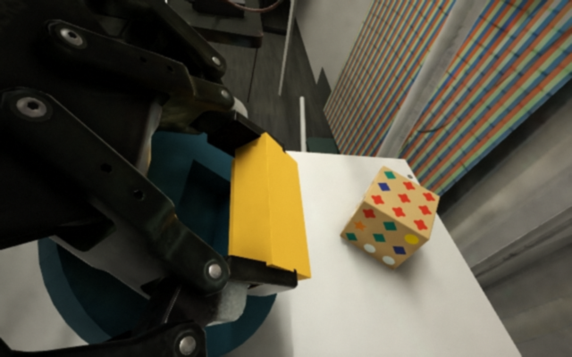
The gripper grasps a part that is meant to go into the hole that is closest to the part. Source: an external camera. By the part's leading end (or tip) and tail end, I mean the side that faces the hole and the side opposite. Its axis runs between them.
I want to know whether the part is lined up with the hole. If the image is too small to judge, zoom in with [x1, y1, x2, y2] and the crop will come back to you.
[50, 77, 330, 357]
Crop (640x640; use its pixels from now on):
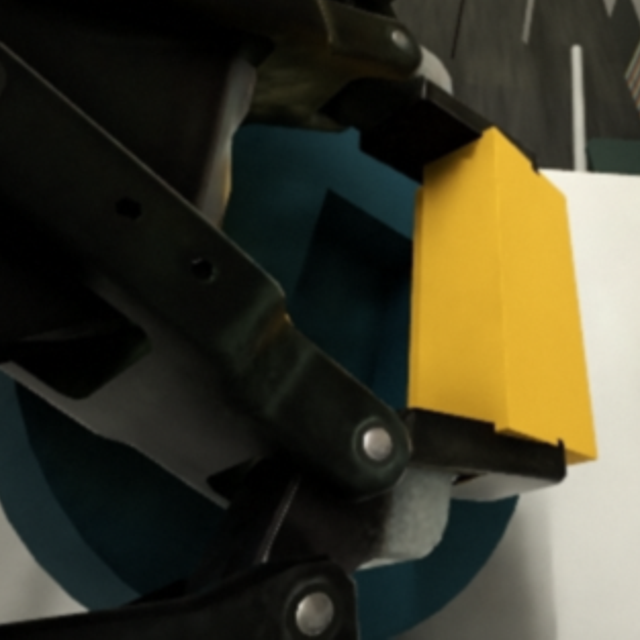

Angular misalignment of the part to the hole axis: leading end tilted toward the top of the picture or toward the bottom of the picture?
up

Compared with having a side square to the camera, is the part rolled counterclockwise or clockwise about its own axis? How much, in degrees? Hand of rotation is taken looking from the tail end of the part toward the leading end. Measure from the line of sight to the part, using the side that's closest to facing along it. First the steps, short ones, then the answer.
Across its leading end, its midline runs from (450, 208) to (450, 455)
Square to the camera, that would run from (409, 193) to (493, 447)
So it's rolled about 30° clockwise
So: clockwise, 30 degrees

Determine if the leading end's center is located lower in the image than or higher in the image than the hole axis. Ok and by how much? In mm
lower, 7.7 mm

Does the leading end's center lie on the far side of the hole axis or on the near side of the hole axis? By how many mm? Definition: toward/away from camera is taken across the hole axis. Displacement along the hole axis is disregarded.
far side, 7.0 mm

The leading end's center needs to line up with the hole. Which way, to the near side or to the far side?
near side

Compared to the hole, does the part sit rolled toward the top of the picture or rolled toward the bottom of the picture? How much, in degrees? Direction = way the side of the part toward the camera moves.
down, 9 degrees

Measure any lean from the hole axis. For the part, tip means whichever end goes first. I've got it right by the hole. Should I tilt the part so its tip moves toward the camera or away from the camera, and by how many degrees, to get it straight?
Tip away from the camera, 7°

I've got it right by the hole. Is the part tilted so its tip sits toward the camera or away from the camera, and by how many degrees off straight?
Tip toward the camera, 7°
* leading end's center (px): (450, 318)
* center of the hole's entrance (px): (355, 328)
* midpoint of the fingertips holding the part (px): (535, 315)
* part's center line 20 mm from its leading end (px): (527, 291)
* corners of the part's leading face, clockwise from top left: (414, 182), (481, 232), (489, 465), (405, 443)
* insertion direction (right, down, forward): [-0.75, 0.41, 0.51]
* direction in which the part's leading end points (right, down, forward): [-0.86, 0.33, 0.40]
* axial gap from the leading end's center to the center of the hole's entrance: 20.4 mm
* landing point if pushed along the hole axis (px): (391, 347)
